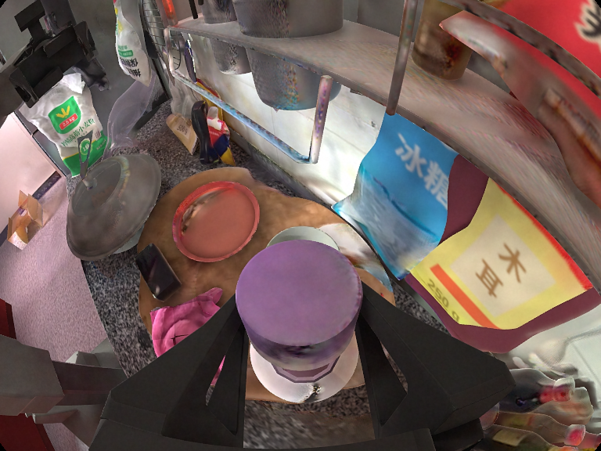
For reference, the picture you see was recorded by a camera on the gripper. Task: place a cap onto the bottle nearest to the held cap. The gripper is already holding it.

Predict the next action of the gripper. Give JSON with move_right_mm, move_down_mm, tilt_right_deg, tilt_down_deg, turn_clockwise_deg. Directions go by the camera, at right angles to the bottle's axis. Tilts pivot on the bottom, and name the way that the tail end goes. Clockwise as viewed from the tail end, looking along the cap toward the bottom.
{"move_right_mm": 0.8, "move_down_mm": 12.0, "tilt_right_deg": 0, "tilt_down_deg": 16, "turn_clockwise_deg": 0}

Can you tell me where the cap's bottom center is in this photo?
[300, 318]

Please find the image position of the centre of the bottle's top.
[303, 347]

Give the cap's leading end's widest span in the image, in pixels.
109 px

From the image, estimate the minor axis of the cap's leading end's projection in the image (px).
97 px

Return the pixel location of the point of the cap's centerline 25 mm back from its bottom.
[298, 289]

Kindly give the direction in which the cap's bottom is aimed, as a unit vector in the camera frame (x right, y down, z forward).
[0.02, 0.72, 0.70]

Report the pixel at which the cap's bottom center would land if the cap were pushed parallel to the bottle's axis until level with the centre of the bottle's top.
[302, 327]

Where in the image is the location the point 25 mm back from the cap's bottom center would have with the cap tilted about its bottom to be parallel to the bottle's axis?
[298, 307]

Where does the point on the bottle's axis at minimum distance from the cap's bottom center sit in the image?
[302, 344]
